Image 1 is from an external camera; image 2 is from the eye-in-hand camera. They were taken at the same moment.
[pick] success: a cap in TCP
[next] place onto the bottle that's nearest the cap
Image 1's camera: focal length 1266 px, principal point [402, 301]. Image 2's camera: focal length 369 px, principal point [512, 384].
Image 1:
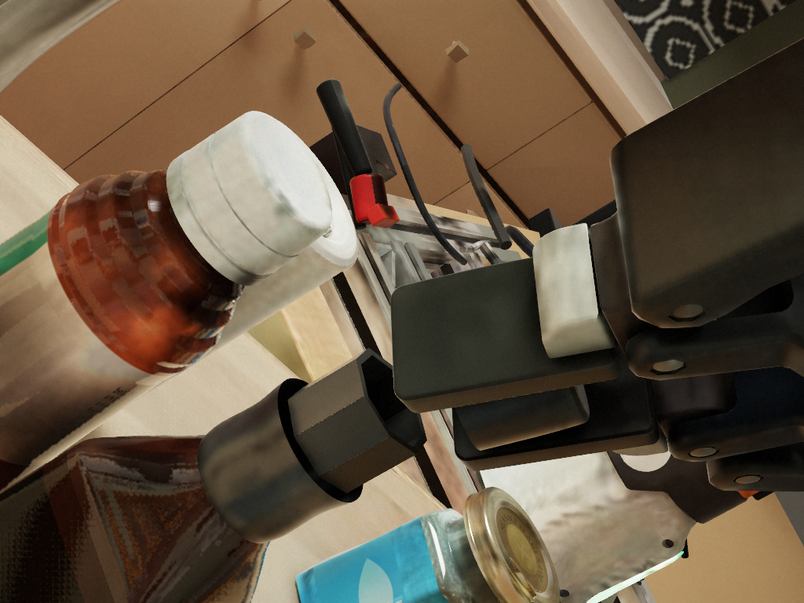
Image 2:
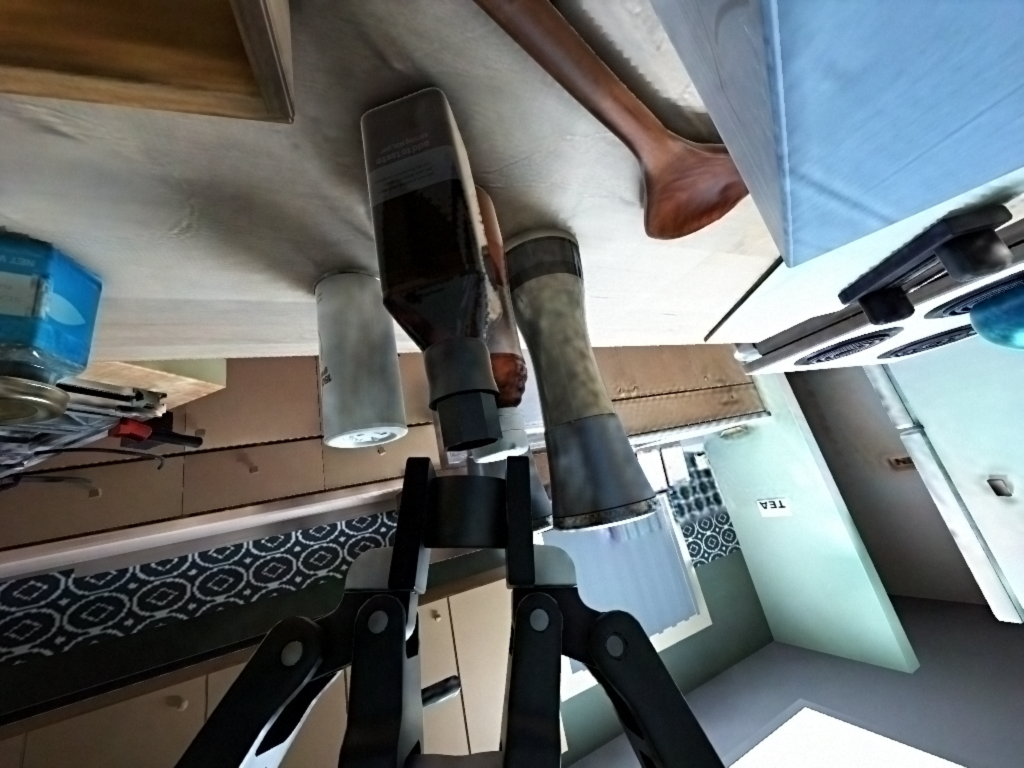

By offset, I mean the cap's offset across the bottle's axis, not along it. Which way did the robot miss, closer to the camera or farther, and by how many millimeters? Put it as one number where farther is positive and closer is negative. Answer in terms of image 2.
-1.8 mm
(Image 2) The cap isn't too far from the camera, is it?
No, it isn't.
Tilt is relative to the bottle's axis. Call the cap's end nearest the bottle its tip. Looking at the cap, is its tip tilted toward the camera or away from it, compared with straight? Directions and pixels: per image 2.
away
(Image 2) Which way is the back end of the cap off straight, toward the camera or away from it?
Toward the camera, by 5°.
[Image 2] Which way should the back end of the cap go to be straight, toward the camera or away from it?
Away from the camera, by 5°.
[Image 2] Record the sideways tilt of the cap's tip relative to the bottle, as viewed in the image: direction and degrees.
Right, 13°
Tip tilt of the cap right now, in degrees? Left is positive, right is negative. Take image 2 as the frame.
-13°
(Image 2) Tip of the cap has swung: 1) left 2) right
2
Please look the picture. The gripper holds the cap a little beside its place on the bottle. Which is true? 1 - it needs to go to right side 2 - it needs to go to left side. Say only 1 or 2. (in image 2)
1
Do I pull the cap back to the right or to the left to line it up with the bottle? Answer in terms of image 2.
right
